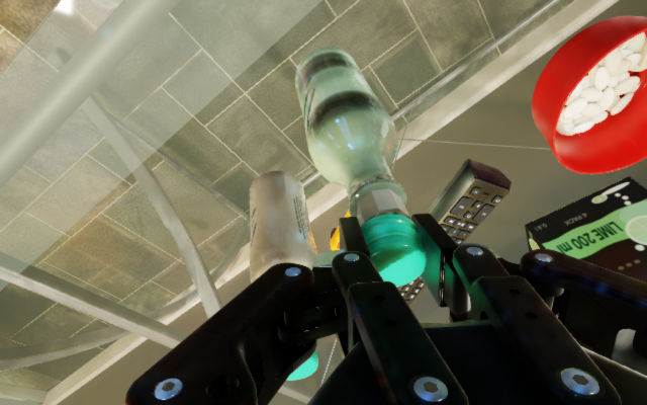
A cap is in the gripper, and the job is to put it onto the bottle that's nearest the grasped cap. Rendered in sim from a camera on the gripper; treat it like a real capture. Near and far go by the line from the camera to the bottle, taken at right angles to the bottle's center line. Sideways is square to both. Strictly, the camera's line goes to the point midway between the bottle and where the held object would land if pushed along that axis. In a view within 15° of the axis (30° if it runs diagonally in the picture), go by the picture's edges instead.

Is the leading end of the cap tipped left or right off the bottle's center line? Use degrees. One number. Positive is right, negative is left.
6

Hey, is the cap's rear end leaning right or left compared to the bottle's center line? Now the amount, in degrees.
Left, 6°

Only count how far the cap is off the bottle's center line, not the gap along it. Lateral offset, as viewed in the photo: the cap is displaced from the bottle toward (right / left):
Left

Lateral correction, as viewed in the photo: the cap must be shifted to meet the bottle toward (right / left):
Right
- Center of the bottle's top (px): [386, 226]
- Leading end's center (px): [386, 236]
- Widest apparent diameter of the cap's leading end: 64 px
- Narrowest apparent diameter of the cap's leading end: 43 px
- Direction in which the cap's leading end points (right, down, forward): [-0.06, -0.65, 0.76]
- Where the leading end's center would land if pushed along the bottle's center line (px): [382, 228]
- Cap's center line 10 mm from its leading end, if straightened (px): [393, 254]
